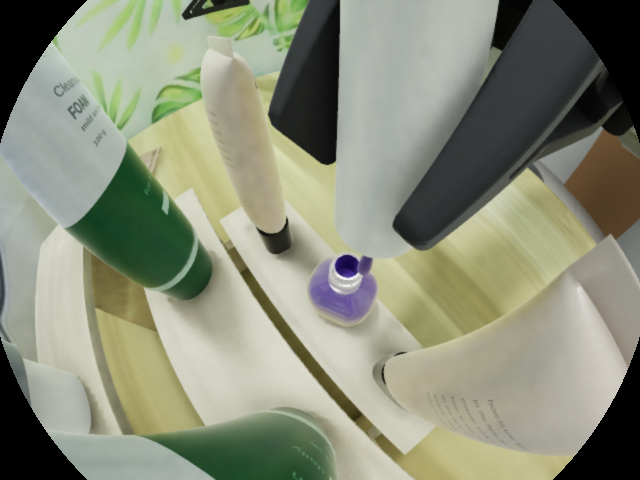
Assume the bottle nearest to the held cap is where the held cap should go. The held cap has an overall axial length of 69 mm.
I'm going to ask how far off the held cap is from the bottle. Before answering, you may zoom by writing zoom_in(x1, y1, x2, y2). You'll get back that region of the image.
zoom_in(300, 190, 470, 360)
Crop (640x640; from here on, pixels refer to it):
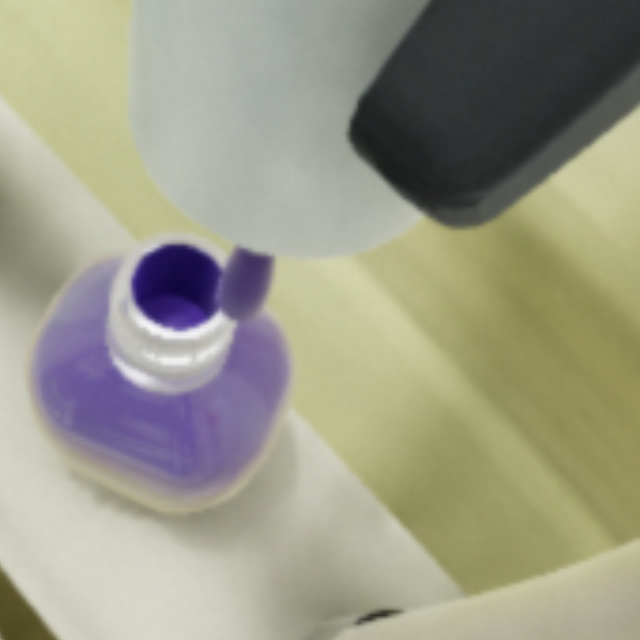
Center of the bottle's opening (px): x=178, y=285
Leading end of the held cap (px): x=239, y=305
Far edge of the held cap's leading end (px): x=244, y=282
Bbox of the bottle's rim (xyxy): [132, 244, 224, 329]
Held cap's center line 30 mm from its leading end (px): x=302, y=80
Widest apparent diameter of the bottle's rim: 93 px
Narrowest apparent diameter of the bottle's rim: 85 px
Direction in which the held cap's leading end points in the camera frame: [0.06, 0.48, 0.87]
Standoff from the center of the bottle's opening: 13 mm
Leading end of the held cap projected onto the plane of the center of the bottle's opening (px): x=219, y=359
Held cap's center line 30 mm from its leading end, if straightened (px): x=321, y=64
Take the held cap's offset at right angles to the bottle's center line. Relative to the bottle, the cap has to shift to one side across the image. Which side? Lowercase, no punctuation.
left
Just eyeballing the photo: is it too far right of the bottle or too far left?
It's too far right.
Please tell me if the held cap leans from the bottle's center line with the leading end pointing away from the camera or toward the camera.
Away
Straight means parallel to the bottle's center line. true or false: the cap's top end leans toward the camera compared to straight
true
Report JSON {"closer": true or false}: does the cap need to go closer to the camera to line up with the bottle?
{"closer": false}
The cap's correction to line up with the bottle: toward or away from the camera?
Away
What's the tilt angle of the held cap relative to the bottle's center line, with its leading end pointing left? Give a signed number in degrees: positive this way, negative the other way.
-1.4
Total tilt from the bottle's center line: 2.9°
